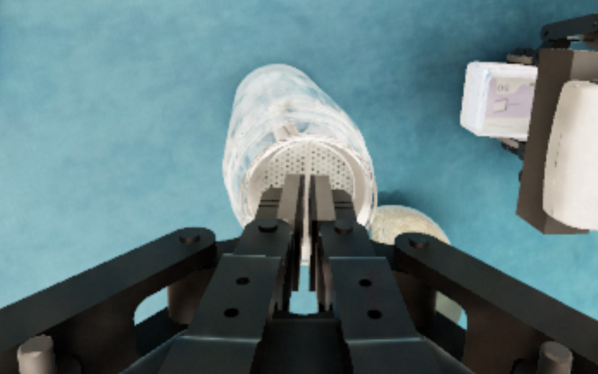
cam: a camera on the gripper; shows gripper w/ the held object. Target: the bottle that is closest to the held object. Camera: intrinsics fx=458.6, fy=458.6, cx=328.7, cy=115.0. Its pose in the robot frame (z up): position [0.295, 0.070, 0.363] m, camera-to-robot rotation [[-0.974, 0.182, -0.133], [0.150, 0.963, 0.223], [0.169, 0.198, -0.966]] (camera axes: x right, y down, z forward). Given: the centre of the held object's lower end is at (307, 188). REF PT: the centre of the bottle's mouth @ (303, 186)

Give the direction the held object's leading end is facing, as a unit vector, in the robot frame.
[-0.07, 0.02, -1.00]
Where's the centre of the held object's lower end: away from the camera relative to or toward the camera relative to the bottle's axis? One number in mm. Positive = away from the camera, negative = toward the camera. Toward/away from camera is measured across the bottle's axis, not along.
-1
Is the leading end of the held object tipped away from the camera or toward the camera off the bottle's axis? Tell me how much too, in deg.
Away, 2 degrees
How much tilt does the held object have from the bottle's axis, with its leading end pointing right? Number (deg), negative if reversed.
4
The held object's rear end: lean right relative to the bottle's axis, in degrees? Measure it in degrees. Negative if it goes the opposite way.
-4
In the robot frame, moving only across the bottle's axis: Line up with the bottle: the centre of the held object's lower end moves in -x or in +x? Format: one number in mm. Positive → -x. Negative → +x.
-1
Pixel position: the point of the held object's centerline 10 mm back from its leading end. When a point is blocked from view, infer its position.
(308, 197)
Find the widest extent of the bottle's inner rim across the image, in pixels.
133 px
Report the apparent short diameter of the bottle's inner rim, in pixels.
123 px
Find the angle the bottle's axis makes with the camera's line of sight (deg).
21 degrees
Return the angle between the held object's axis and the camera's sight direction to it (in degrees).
20 degrees
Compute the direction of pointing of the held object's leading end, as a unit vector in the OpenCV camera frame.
[-0.10, -0.19, 0.98]
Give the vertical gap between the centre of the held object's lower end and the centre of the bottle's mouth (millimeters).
5 mm
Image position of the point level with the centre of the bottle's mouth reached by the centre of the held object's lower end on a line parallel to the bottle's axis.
(305, 184)
